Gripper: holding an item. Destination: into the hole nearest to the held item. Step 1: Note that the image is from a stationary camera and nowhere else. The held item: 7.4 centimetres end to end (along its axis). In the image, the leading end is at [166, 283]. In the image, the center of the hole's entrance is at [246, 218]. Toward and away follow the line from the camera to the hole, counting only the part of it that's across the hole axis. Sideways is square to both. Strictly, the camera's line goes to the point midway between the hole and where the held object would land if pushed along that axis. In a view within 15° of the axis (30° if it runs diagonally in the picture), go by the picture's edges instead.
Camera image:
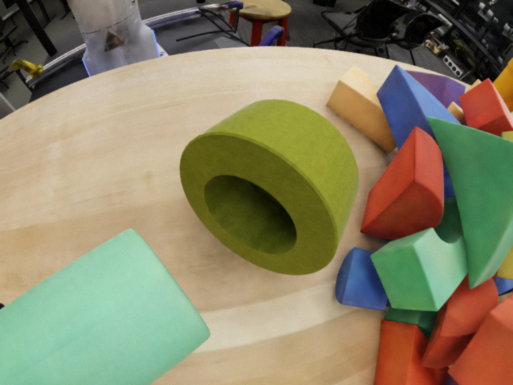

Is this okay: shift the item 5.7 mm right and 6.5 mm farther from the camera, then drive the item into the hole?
No. Swing the item's rear end 12° right and 2° farther from the camera, pivoting on its leading end. Then make that move, and push it straight in.
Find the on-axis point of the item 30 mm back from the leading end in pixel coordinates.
[82, 341]
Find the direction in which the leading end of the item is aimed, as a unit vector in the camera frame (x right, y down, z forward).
[0.65, -0.43, 0.63]
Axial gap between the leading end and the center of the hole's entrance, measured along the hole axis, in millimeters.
36.7 mm
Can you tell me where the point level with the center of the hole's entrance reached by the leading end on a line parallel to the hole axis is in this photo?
[240, 200]
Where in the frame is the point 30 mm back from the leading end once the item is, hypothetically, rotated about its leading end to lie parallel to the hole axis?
[100, 359]
